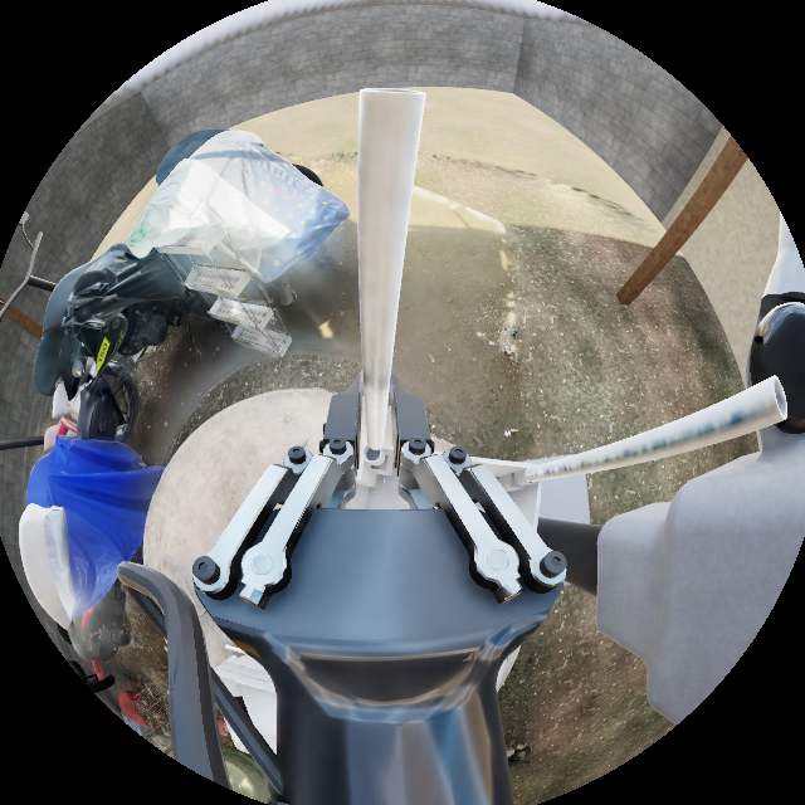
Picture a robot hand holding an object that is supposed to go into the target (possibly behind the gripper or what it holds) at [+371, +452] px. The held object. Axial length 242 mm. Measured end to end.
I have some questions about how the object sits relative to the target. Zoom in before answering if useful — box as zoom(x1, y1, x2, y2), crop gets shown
zoom(310, 380, 440, 510)
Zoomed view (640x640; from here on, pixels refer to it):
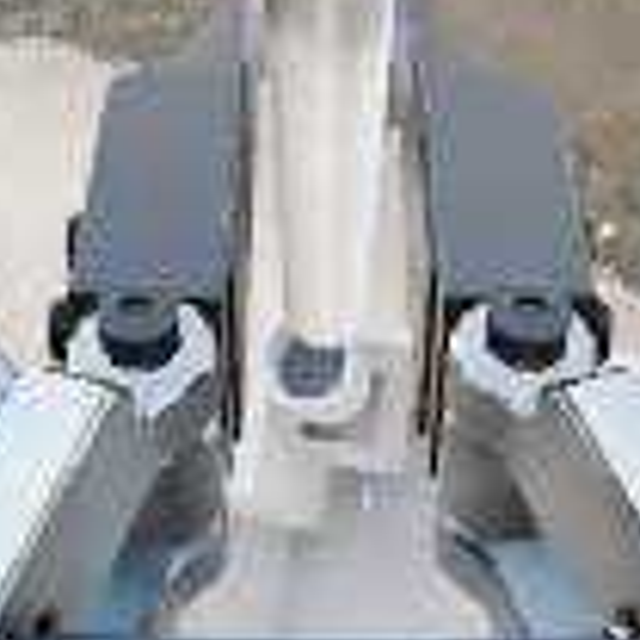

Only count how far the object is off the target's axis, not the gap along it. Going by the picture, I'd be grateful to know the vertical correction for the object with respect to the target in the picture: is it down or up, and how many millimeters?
Down, 8 mm

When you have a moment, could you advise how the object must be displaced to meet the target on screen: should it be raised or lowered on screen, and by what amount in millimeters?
Lowered, 8 mm

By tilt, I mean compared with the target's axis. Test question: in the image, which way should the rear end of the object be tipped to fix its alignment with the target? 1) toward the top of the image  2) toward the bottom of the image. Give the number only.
2

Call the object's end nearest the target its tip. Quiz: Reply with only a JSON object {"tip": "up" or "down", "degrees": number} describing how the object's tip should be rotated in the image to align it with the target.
{"tip": "up", "degrees": 8}

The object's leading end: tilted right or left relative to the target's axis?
left

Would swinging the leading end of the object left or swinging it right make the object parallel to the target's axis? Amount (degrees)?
right, 7°

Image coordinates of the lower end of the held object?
(323, 309)

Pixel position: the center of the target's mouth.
(305, 360)

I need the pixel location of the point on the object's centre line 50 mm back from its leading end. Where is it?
(324, 208)

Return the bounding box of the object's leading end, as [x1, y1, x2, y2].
[283, 271, 362, 348]

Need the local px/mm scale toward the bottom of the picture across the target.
5.4

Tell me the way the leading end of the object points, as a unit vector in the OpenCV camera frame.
[-0.09, 0.42, 0.90]

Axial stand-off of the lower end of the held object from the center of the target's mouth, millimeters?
Can't tell exactly from nearly end-on: roughly 4 to 31 mm. A look from the side would settle it.

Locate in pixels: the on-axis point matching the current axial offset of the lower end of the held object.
(299, 353)

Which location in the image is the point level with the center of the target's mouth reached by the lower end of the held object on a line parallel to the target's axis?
(329, 317)
